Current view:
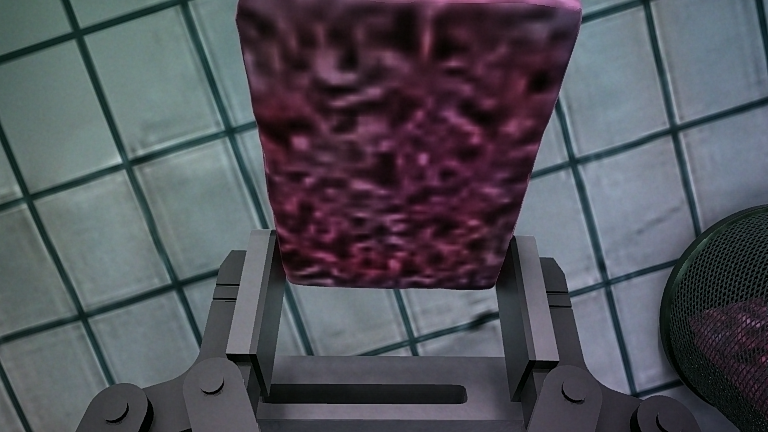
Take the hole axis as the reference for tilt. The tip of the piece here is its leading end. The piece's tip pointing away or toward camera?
away
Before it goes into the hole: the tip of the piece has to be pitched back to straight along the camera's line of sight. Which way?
Toward the lens
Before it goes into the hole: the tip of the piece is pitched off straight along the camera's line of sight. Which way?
Away from the lens
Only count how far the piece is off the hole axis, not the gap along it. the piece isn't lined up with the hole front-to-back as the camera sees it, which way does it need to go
forward, toward the camera
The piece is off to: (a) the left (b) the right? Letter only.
b
